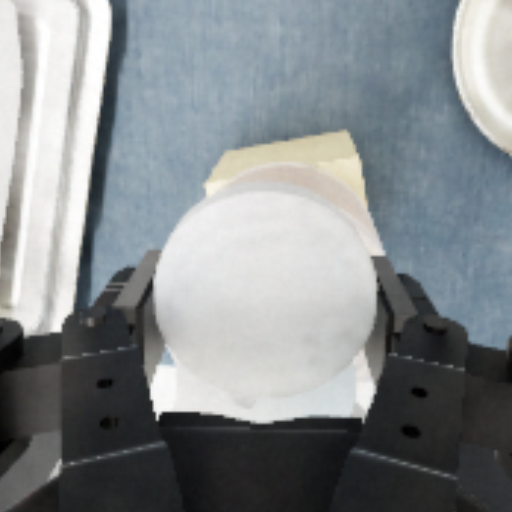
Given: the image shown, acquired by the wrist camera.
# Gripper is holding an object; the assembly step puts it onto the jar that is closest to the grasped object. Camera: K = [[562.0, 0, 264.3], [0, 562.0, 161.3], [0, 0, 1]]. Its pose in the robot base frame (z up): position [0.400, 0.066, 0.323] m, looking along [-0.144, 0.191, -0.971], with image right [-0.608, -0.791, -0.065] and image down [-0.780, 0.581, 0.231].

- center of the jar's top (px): (265, 383)
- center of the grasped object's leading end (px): (265, 282)
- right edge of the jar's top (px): (357, 396)
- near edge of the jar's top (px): (275, 299)
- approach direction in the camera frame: [0.07, -0.23, 0.97]
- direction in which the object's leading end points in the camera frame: [0.01, -0.22, 0.97]
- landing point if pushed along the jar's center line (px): (266, 278)
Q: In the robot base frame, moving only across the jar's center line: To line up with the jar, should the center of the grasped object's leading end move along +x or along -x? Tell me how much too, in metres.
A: -x, 0.024 m
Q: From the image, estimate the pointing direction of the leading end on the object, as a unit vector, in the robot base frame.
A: [0.03, 0.05, -1.00]
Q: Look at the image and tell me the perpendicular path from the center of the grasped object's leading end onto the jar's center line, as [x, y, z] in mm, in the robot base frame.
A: [-23.7, 18.5, 0.0]
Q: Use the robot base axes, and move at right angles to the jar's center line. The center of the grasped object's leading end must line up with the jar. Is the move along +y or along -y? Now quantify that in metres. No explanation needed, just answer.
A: +y, 0.019 m
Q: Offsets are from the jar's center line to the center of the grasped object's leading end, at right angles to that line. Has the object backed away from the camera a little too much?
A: No
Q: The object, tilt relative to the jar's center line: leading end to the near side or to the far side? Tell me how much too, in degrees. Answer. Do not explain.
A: far side, 1°
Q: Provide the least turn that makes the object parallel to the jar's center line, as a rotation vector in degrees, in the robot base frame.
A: [-3, 2, 0]
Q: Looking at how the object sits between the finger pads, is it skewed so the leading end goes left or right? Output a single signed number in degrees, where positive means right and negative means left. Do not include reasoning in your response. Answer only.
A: 0
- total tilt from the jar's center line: 3°
